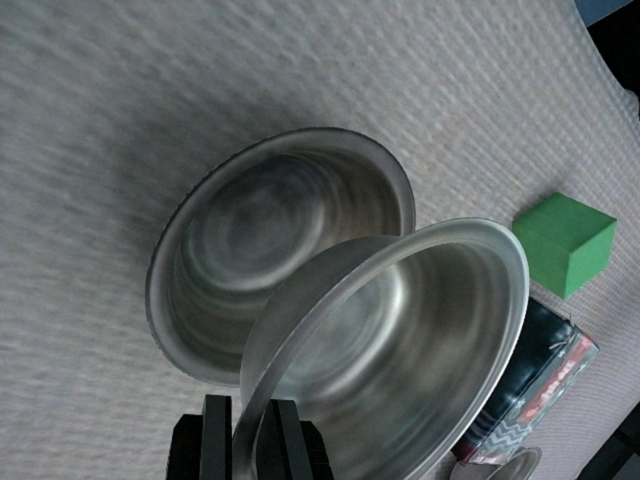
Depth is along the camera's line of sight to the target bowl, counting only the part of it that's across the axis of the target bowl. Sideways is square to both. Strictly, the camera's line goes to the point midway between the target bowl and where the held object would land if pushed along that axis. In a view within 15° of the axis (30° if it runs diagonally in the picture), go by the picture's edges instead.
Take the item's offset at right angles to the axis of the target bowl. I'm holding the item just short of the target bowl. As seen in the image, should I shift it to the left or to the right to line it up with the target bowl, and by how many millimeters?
To the right, 5 mm
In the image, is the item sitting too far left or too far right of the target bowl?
Left
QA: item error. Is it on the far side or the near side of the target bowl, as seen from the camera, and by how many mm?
Far side, 6 mm
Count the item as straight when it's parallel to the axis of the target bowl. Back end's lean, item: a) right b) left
a
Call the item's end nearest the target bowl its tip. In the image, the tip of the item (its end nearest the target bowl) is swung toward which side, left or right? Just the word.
left
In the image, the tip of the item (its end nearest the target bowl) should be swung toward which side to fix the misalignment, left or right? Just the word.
right
